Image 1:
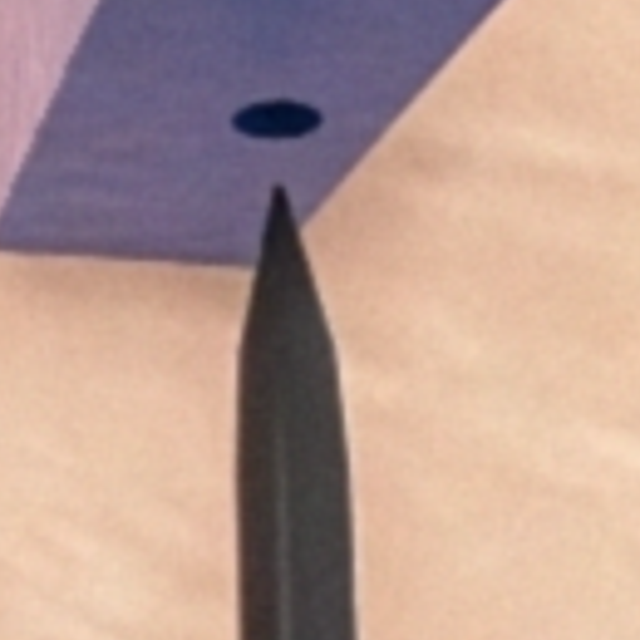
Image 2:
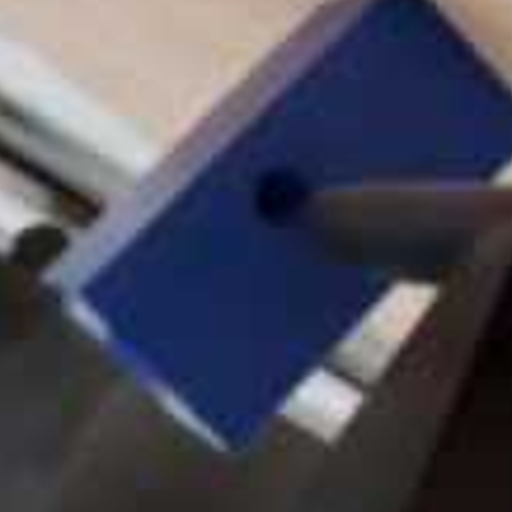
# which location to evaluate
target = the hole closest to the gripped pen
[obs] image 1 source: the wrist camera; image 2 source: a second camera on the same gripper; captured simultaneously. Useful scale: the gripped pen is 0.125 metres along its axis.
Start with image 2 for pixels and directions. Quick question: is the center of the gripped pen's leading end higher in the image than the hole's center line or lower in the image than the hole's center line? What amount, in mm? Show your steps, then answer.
Leading end at (292, 223), hole at (282, 198)
Gap along the axis ≈ 7.5 mm
Pushed straight in, it lands at (273, 221)
Its miss has a component of 23.6 px toward the bottom of the picture
Scale that way ≈ 8.22 px/mm
Offset = 23.6 / 8.22 = 2.9 mm
=> lower, 2.9 mm
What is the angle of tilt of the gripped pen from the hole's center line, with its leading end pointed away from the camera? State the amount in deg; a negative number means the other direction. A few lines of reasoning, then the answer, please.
If it were straight, the gripped pen would be seen about 18° from end-on
It's seen about 18° from end-on
Its back end leans 18 - 18 = 0°
=> 0
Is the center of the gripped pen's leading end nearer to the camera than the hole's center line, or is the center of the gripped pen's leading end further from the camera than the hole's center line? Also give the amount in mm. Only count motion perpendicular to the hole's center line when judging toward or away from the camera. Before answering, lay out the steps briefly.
Image 2: leading end at (292, 223), hole at (282, 198)
Image 1: leading end at (279, 187), hole at (277, 120)
Let g be the gap along the axis, d the offset away from image 2's camera, and s the offset downward in image 2
s ≈ 2.9 mm
In image 2 it looks 1.2 mm out along the axis: 0.3 g + 0.95 d - 0.03 s = 1.2
In image 1 it looks 5.3 mm out along the axis: 0.89 g + 0.18 d - 0.41 s = 5.3
Solving: g = 7.5 mm, d = -1.0 mm
=> nearer, 1.0 mm
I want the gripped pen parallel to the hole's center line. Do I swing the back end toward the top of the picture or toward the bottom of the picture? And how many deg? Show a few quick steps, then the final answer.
Leading end at (292, 223)
30 mm back along its center line: (392, 231)
If it were straight, that would be at (389, 230)
The difference has a component of 0.4 px toward the bottom of the picture
At about 10.53 px/mm, that's 0.4 / 10.53 = 0.0 mm
Its back end leans asin(0.0 / 30) = 0° that way
=> 0 degrees
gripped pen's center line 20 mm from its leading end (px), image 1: (290, 428)
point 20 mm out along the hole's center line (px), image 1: (290, 348)
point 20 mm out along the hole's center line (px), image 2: (339, 199)
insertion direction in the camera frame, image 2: [-0.25, 0.08, 0.96]
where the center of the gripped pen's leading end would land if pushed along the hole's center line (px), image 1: (274, 103)
